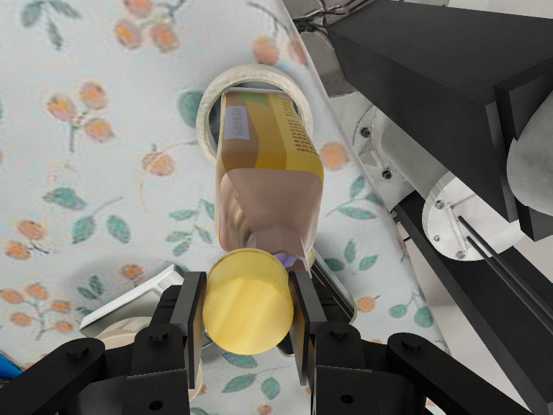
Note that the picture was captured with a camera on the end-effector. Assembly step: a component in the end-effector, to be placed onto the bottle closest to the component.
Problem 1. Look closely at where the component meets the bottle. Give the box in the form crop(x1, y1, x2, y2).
crop(130, 160, 380, 410)
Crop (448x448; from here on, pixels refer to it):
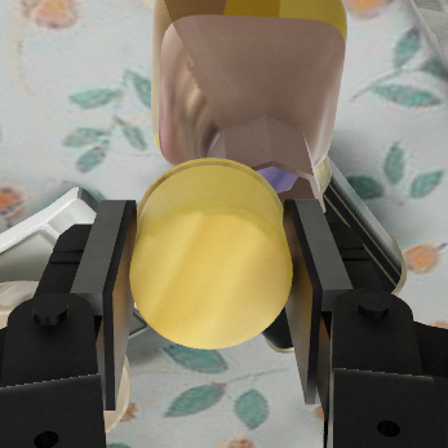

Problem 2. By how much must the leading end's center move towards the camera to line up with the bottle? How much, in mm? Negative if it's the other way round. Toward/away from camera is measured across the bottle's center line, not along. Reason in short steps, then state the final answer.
Leading end at [210, 228], bottle at [267, 210]
Gap along the axis ≈ 5.6 mm
Pushed straight on, it lands at [209, 211]
Its miss has a component of 4.4 px towards the camera
Scale that way ≈ 3.51 px/mm
Offset = 4.4 / 3.51 = 1.3 mm
Answer: -1.3

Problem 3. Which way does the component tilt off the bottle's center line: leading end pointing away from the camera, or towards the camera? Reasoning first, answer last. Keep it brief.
If it were straight, the component would be seen about 41° from end-on
It's seen about 25° from end-on
Its back end leans 41 - 25 = 16° towards the camera, so its leading end points away from the camera
Answer: Away

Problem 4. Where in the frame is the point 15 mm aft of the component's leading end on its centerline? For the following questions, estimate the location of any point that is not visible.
[211, 262]

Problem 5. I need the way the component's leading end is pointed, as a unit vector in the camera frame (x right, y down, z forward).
[-0.08, -0.24, 0.97]

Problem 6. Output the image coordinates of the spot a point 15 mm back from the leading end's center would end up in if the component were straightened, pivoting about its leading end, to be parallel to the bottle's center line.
[212, 279]
